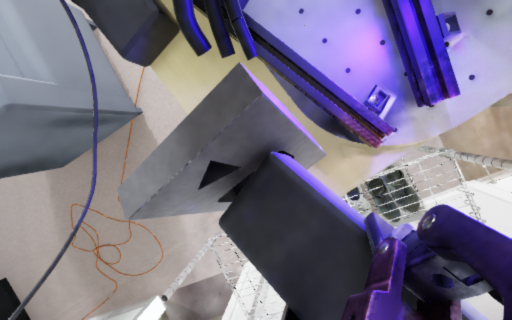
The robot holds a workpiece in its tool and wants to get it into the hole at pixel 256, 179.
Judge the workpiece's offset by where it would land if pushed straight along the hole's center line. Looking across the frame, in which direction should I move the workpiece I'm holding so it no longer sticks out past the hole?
To the right.

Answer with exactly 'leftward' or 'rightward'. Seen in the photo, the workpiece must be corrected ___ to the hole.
rightward

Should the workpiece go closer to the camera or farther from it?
Farther

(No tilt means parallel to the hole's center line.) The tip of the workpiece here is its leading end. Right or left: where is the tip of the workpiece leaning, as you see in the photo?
left

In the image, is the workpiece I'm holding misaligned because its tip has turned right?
No

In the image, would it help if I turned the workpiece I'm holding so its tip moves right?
Yes
